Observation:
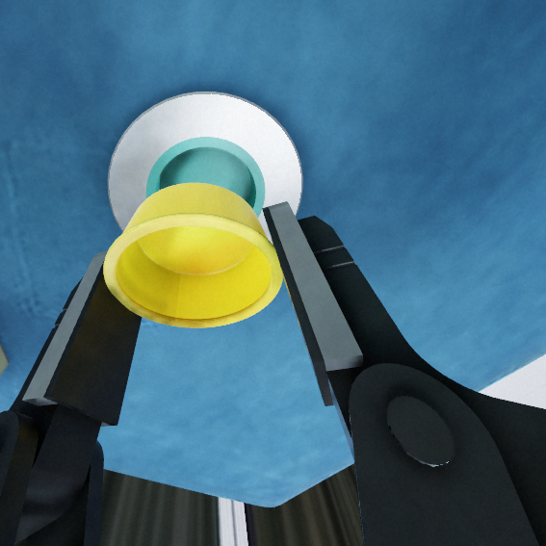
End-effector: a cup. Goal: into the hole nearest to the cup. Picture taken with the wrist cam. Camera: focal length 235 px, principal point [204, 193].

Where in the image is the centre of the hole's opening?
[205, 197]

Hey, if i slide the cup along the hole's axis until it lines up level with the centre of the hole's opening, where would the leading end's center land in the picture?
[197, 196]

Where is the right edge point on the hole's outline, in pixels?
[256, 196]

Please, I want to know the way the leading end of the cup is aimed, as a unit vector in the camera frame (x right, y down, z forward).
[0.00, -0.57, 0.82]

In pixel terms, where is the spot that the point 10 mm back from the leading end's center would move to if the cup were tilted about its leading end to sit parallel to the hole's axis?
[195, 252]

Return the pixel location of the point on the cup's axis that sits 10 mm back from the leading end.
[194, 258]

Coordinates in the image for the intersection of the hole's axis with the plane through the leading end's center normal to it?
[208, 234]

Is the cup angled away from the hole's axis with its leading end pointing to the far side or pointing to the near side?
near side

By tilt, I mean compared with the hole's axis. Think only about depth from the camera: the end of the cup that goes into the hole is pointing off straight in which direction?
Toward the camera

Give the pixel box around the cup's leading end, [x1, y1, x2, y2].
[132, 180, 259, 273]

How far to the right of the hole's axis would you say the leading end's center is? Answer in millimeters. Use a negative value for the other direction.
-4.1

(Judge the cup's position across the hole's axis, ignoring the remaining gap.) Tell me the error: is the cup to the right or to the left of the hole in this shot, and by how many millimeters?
To the left, 4.1 millimeters

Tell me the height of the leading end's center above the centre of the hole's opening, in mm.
32.1

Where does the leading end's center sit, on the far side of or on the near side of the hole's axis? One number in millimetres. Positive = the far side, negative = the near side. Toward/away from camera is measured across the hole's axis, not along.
-0.3

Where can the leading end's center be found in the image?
[196, 234]
